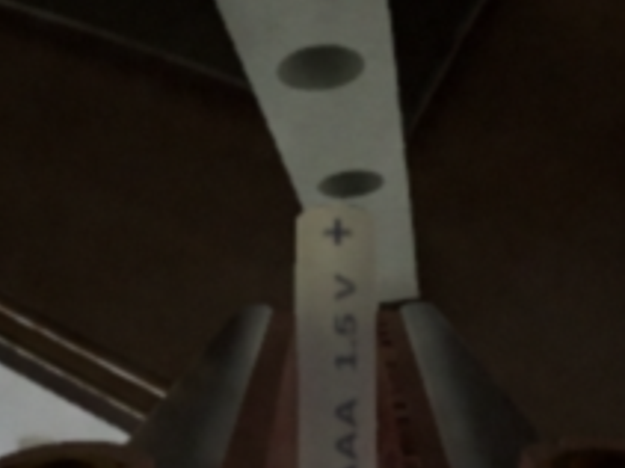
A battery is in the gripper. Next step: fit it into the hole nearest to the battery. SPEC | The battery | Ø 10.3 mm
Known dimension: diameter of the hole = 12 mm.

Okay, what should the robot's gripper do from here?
Tilt the battery's tail end 5.9 degrees to the right, pivoting on its leading end. Move the battery 2.5 mm nearer to the camera. Then guide it straight in.
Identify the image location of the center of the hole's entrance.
(320, 68)
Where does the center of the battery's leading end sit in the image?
(336, 210)
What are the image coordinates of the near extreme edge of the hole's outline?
(317, 45)
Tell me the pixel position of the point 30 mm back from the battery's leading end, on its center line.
(337, 436)
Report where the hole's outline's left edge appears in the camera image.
(276, 74)
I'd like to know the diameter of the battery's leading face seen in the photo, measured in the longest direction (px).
78 px
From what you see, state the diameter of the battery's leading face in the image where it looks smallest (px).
31 px
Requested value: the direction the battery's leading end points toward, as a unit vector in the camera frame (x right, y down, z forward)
[0.00, -0.99, 0.13]
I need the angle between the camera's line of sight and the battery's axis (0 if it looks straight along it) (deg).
66.0 degrees
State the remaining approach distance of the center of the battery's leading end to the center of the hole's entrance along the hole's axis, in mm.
20.5 mm
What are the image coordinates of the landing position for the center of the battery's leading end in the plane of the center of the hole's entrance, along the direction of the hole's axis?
(319, 78)
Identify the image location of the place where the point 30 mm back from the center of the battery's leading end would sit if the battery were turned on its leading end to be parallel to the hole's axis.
(362, 436)
